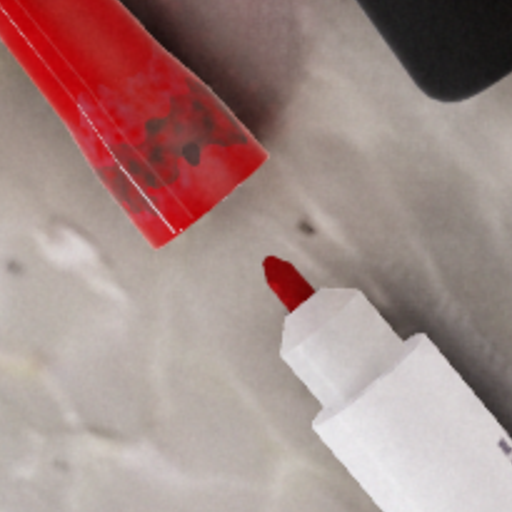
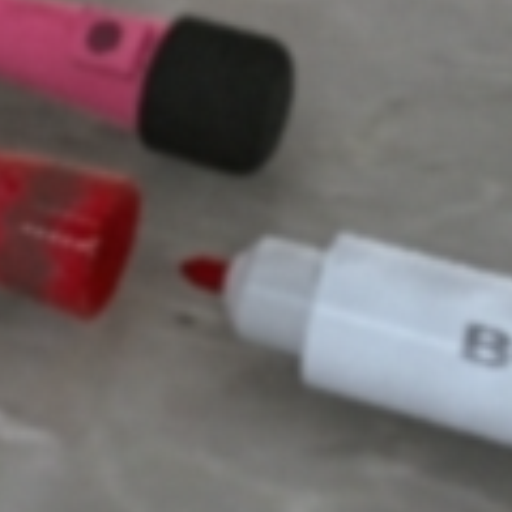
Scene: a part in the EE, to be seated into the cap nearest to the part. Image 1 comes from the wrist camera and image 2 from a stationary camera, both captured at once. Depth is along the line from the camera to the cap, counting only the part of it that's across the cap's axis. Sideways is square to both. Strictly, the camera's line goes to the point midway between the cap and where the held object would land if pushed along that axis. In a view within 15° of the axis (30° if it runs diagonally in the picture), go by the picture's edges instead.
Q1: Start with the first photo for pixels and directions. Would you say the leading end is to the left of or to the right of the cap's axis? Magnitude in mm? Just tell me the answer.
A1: Right, 0.5 mm

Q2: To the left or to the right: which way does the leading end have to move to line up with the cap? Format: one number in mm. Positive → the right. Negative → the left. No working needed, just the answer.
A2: -0.5

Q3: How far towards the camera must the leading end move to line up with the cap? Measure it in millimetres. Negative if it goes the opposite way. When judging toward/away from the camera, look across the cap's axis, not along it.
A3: -0.4

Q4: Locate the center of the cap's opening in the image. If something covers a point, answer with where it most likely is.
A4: [213, 204]

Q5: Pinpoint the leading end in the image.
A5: [265, 256]

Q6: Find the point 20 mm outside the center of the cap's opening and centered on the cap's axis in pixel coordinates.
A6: [349, 366]

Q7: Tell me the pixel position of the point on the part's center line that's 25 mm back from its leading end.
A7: [434, 458]

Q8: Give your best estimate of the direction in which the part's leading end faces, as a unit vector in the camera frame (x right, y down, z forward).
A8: [-0.63, -0.76, -0.13]

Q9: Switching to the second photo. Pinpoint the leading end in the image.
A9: [179, 265]

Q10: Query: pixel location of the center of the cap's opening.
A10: [113, 251]

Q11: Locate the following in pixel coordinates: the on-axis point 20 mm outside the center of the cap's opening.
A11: [301, 311]

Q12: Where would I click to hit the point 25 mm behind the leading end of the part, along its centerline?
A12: [423, 335]

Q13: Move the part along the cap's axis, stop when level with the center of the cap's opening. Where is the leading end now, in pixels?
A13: [116, 245]

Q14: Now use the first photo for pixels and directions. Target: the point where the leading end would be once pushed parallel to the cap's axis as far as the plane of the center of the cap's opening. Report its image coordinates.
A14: [217, 200]
